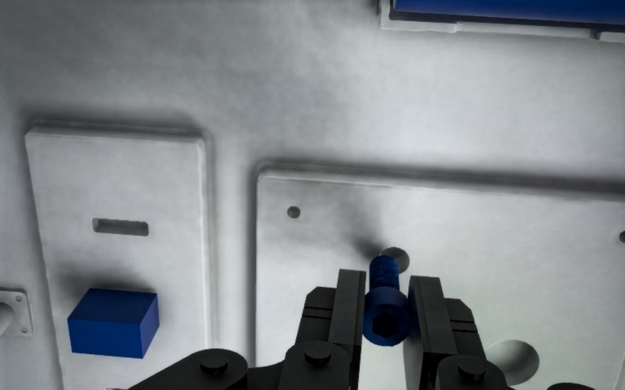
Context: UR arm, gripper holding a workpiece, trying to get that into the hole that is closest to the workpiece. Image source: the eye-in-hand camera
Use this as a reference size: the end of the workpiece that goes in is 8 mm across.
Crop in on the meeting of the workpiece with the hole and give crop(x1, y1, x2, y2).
crop(330, 220, 440, 330)
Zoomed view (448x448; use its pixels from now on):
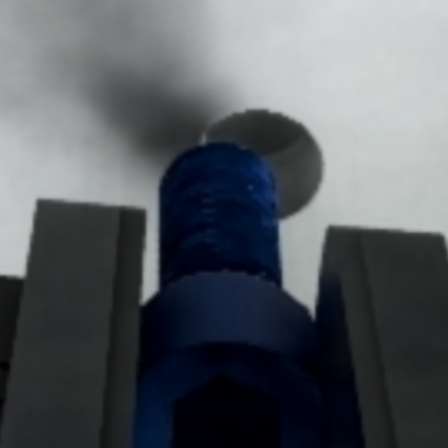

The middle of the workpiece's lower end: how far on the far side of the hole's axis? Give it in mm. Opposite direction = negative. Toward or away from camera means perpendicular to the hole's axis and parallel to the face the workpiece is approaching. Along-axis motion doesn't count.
-0.3
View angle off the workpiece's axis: 30 deg
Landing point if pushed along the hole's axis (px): (216,164)
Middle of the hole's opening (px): (257,168)
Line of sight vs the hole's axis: 30 deg
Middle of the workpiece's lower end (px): (217,192)
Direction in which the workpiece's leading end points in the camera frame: [0.08, -0.40, 0.91]

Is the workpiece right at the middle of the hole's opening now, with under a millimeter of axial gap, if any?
No

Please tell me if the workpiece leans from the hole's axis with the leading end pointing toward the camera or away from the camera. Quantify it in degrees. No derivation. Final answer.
1 deg away

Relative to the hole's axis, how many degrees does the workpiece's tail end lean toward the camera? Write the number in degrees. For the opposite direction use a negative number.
+1
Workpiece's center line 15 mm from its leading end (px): (221,310)
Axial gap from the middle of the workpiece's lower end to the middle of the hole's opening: 3.8 mm
